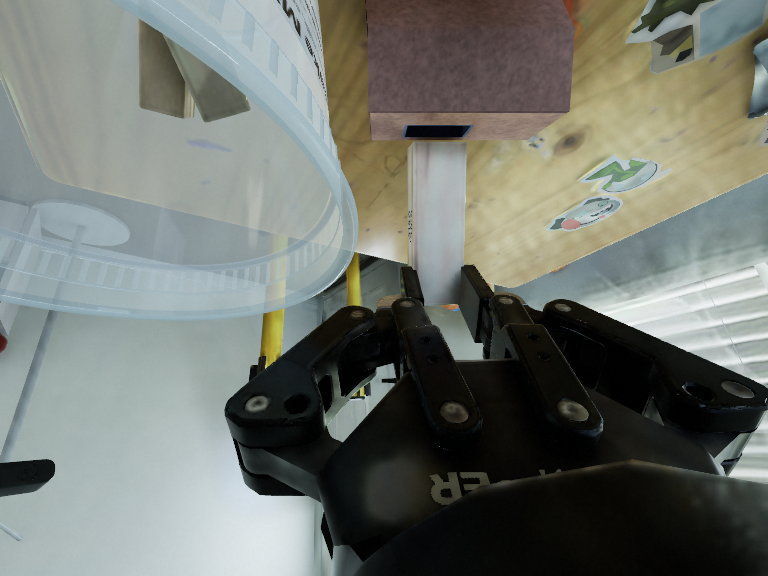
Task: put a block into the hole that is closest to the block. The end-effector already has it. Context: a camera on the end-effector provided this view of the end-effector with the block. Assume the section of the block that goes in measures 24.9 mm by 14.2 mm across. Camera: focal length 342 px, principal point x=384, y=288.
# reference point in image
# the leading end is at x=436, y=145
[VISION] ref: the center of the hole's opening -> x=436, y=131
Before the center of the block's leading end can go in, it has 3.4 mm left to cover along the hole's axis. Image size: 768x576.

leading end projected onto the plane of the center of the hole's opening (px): x=436, y=137
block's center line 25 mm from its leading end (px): x=435, y=200
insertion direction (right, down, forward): [0.00, -0.99, -0.13]
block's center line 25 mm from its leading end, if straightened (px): x=435, y=200

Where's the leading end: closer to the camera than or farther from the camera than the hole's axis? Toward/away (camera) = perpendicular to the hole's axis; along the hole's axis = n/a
farther

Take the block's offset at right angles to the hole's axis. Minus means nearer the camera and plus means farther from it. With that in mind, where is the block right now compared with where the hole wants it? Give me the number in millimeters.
+8 mm

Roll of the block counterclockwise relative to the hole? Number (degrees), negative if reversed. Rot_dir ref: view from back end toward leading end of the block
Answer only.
-7
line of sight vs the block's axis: 78 deg
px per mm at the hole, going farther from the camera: 0.7
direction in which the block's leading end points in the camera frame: [-0.02, -0.98, -0.17]

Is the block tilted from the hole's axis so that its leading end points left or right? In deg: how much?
0 deg

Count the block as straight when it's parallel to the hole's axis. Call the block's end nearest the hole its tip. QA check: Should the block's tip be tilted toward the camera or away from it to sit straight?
The tip should be tilted 3° away from the camera.

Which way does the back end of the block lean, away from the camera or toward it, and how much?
Away from the camera, 3 degrees.

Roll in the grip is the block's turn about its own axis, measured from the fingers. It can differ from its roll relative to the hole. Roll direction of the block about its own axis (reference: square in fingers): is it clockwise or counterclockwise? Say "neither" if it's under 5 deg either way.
clockwise
